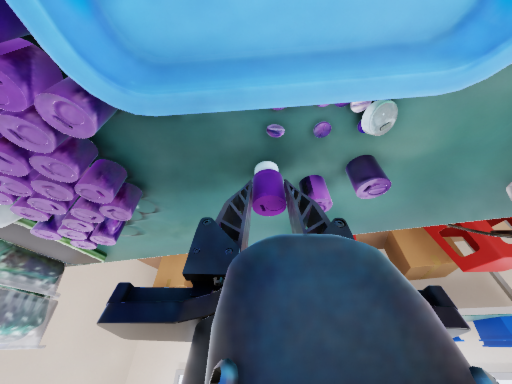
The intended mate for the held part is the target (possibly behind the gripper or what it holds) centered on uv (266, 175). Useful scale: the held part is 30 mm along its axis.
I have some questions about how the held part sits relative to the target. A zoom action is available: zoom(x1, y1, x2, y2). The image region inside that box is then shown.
zoom(210, 140, 310, 240)
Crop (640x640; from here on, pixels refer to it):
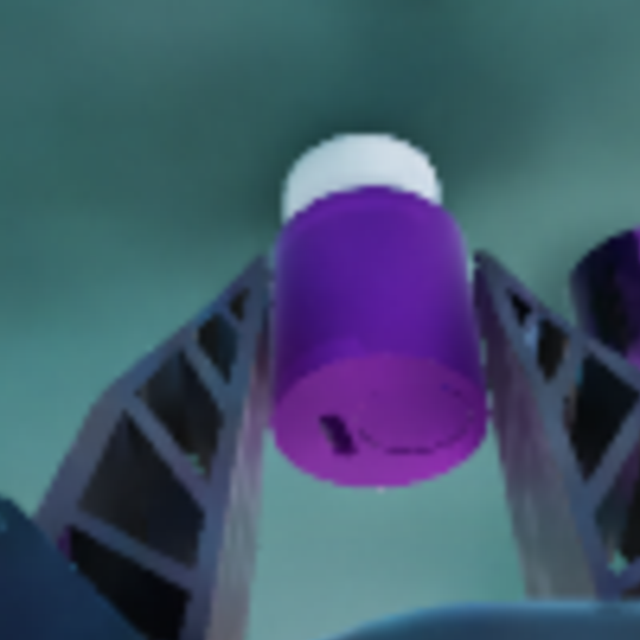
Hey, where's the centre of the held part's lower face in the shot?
[368, 257]
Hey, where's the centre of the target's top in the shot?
[363, 228]
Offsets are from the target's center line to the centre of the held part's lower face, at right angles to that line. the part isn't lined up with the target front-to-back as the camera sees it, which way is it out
forward, toward the camera
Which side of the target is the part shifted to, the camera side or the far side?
The camera side, 2.5 mm.
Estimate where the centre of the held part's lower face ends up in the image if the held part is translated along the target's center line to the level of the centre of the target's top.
[365, 215]
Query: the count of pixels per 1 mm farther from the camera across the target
4.8
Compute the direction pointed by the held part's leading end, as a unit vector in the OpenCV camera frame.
[-0.01, -0.74, 0.67]
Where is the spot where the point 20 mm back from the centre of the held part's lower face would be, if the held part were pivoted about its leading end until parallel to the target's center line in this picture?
[376, 369]
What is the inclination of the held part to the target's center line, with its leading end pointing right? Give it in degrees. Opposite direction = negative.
+0.1
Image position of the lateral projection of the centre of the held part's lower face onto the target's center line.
[366, 269]
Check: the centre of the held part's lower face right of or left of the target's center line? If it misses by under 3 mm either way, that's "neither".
neither
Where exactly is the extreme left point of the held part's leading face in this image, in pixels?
[272, 265]
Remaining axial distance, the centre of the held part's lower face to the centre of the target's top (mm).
8.4 mm
